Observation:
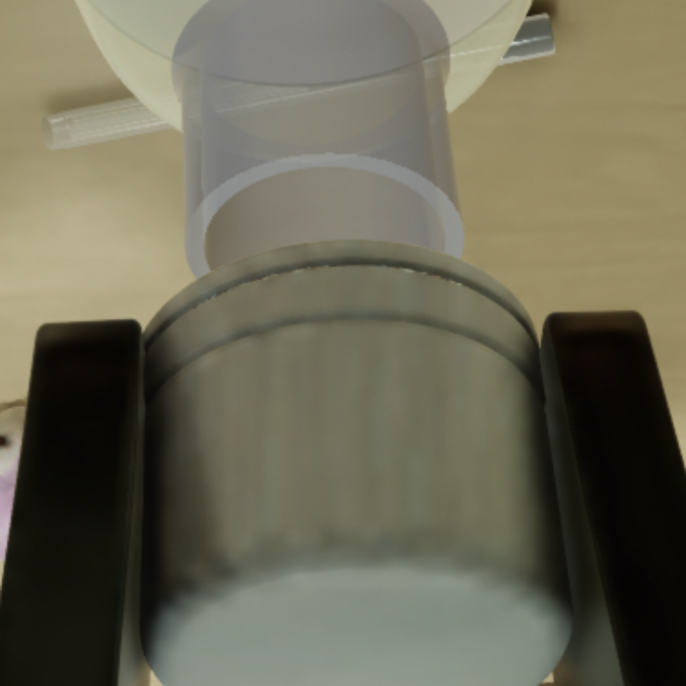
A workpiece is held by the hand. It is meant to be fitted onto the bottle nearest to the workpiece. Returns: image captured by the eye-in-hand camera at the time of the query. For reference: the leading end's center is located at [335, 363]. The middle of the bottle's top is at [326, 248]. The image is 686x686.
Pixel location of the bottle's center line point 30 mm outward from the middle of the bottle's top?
[343, 562]
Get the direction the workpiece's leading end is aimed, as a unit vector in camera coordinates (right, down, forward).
[-0.04, -0.72, 0.70]
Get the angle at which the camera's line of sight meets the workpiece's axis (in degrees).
55
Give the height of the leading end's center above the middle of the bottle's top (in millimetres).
16.4
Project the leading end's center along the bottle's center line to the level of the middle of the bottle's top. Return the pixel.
[326, 203]
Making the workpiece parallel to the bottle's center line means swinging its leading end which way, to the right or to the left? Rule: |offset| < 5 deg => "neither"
neither
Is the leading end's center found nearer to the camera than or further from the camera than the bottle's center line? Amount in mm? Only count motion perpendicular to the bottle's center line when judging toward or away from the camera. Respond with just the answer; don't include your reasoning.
6.2 mm nearer
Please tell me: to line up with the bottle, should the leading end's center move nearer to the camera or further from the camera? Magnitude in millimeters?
6.2 mm further
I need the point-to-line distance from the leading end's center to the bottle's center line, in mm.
6.2
